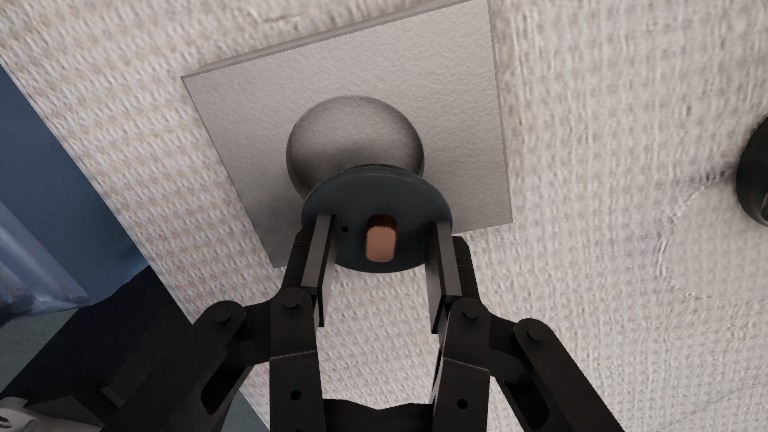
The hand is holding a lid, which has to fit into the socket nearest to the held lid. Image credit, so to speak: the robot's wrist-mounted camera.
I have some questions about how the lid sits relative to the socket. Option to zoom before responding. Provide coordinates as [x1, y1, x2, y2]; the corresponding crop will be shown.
[270, 72, 630, 432]
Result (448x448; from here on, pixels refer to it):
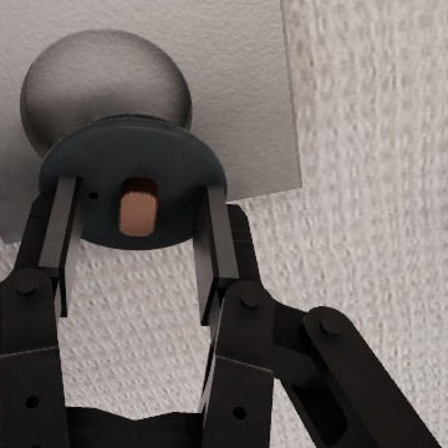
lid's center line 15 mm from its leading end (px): [132, 202]
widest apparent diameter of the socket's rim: 173 px
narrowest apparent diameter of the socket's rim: 158 px
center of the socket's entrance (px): [106, 115]
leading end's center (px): [134, 169]
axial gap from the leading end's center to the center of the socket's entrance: 21.8 mm

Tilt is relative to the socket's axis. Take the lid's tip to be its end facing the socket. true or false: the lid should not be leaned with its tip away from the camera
false

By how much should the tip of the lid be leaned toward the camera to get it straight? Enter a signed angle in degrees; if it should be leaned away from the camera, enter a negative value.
-16°
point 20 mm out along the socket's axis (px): [101, 139]

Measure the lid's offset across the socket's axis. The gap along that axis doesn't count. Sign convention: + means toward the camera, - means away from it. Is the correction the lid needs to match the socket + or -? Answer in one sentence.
The correction is +.
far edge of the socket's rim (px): [98, 187]
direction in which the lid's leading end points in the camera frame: [0.03, -0.73, 0.68]
